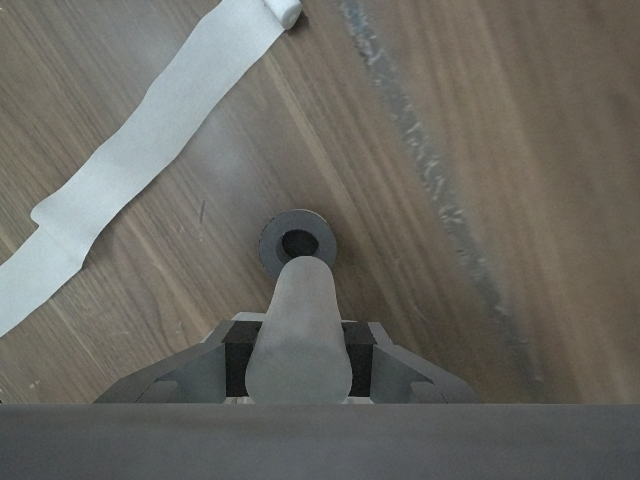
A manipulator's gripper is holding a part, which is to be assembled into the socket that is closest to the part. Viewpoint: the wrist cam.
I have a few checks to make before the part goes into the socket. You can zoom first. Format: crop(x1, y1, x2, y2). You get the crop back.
crop(140, 140, 420, 420)
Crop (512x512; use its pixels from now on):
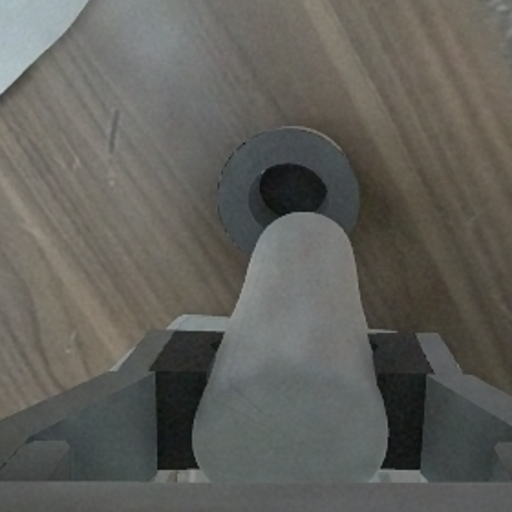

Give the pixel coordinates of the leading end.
[304, 251]

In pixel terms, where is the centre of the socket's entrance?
[288, 200]

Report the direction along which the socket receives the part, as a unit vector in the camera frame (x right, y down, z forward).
[-0.02, -0.14, 0.99]

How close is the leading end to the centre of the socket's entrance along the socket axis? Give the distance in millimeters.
Hard to tell from nearly end-on: roughly 18 to 37 mm. A look from the side would settle it.

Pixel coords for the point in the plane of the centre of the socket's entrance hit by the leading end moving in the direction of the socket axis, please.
[307, 227]

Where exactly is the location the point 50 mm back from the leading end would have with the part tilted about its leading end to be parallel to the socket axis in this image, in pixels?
[295, 320]

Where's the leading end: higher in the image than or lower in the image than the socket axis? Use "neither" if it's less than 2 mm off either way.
lower

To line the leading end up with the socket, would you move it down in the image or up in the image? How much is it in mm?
up, 11.3 mm

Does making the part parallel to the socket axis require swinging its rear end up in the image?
yes
